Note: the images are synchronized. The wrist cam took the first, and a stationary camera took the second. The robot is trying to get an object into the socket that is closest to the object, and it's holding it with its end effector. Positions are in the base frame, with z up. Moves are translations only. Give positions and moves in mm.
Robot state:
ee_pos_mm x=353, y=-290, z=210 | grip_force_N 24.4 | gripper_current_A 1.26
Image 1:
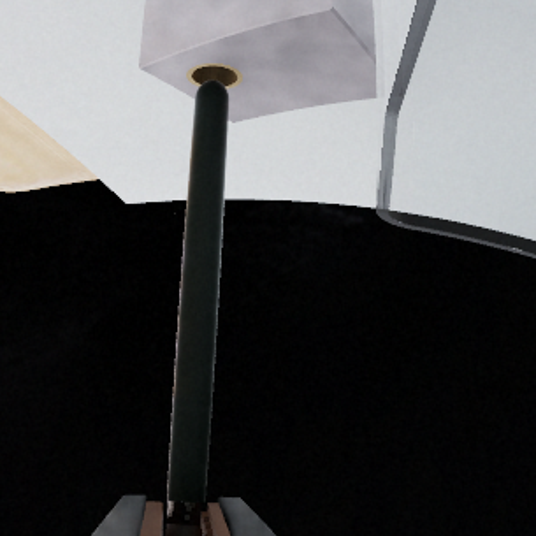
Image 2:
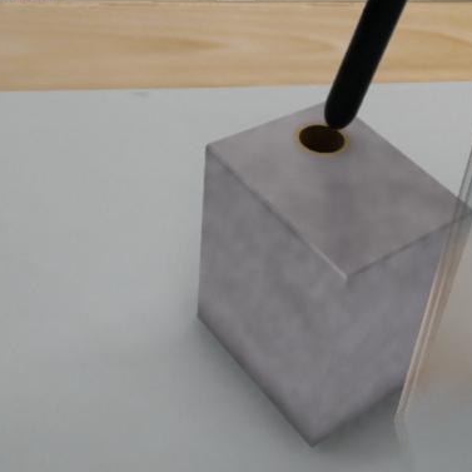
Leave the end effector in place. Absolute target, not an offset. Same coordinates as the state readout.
x=353, y=-290, z=210
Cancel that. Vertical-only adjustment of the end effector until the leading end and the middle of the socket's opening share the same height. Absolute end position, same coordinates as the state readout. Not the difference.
x=353, y=-290, z=207
